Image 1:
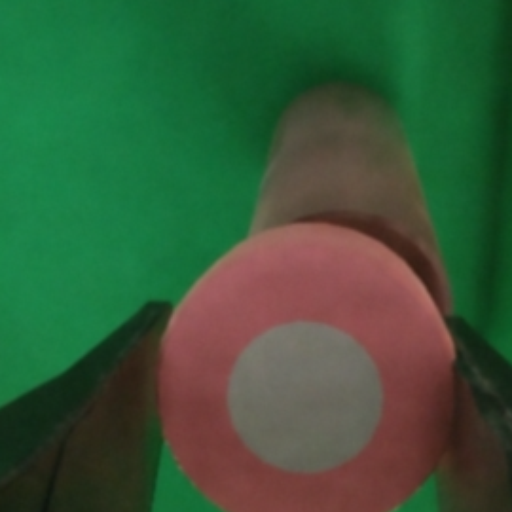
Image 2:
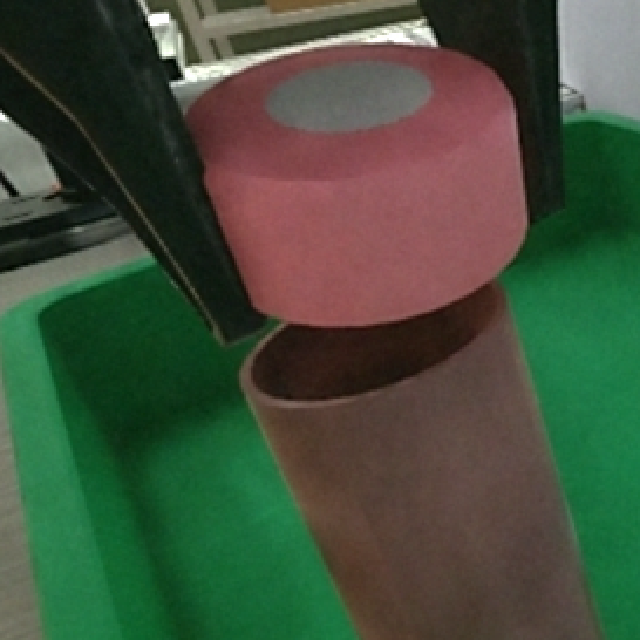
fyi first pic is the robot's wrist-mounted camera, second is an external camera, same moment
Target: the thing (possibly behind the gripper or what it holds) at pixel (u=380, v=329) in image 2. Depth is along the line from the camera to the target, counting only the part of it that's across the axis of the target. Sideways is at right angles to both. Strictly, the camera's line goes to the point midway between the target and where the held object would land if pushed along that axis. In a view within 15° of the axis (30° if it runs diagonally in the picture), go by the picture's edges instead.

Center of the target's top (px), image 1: (342, 313)
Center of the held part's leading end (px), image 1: (310, 353)
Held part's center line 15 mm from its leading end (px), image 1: (307, 377)
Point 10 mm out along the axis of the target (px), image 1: (342, 339)
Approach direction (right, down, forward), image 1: [0.03, -0.36, 0.93]
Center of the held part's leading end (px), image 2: (384, 232)
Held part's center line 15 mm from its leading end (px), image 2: (365, 153)
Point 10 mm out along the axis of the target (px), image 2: (360, 277)
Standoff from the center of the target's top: 16 mm
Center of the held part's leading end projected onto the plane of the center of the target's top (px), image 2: (413, 316)
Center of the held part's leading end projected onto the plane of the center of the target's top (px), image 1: (313, 309)
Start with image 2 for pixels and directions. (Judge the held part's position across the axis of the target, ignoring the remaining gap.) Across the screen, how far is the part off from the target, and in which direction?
5 mm to the right
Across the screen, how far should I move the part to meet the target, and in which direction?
5 mm to the left
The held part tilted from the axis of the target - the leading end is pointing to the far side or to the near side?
Far side
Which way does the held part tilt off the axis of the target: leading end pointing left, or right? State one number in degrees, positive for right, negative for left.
-4
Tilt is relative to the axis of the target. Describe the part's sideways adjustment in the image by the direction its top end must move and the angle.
Left, 4°
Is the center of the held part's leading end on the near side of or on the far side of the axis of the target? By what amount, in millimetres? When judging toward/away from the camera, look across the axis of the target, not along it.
1 mm to the far side
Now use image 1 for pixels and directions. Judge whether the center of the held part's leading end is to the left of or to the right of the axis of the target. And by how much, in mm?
5 mm left
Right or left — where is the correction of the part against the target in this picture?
Right
